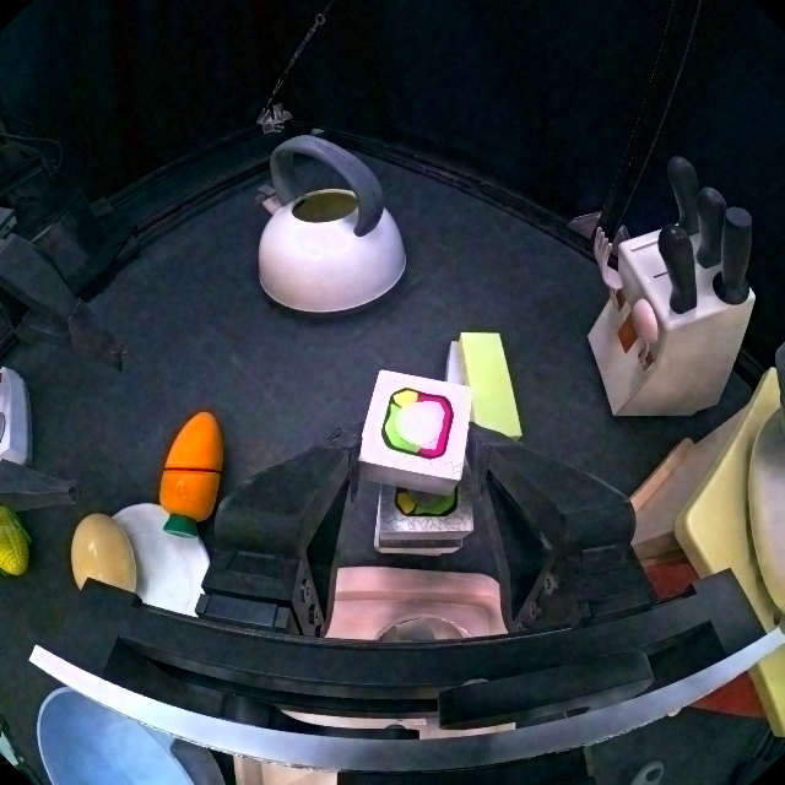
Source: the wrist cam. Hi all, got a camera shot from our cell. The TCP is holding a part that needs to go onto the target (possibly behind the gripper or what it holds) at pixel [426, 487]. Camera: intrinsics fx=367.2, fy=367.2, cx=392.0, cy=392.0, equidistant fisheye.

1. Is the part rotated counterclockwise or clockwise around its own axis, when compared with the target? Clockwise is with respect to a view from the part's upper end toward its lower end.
clockwise
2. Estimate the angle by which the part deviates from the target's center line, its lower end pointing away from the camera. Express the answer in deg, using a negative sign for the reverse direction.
1
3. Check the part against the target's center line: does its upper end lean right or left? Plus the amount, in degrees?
0°
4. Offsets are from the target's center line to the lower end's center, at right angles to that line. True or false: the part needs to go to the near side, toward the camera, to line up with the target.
True
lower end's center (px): (413, 445)
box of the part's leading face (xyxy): [359, 398, 462, 497]
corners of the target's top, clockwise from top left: (381, 445), (469, 446), (474, 531), (378, 531)
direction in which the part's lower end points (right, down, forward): [-0.02, 0.50, 0.87]
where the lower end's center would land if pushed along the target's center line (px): (412, 448)
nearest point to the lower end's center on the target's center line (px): (427, 485)
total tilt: 1°
